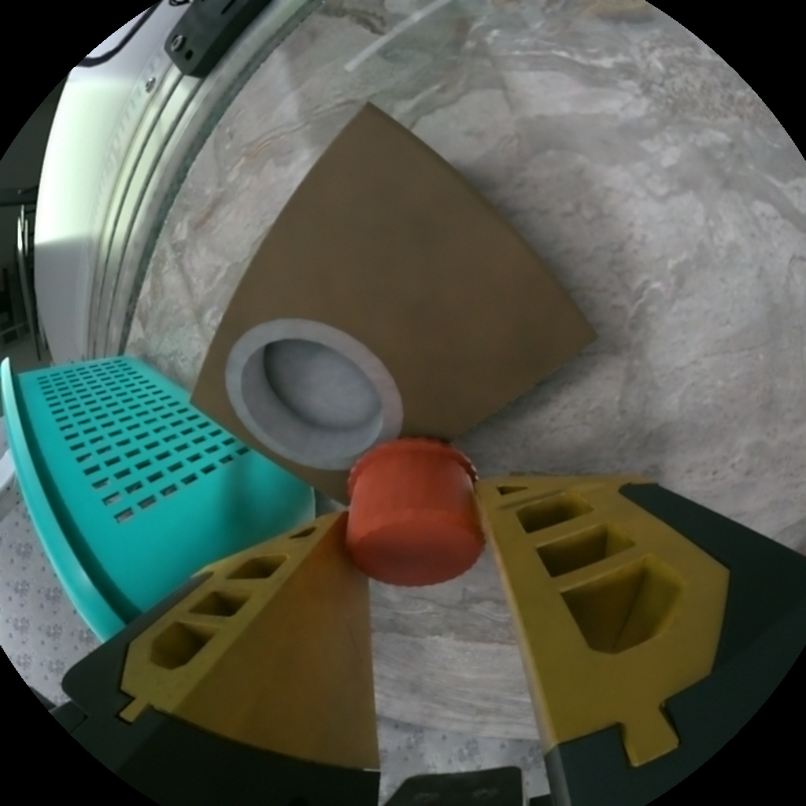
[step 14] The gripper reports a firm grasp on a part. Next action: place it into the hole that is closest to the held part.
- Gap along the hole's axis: 4.3 mm
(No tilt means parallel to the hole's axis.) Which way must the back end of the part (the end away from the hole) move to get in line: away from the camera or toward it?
Away from the camera
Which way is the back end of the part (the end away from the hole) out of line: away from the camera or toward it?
Toward it
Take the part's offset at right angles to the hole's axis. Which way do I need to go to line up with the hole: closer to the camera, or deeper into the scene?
Closer to the camera.
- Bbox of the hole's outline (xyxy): [241, 338, 382, 459]
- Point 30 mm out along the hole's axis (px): (255, 516)
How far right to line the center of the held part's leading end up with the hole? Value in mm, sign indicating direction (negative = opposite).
-29.9
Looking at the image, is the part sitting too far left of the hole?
No
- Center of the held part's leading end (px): (413, 488)
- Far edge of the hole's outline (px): (303, 455)
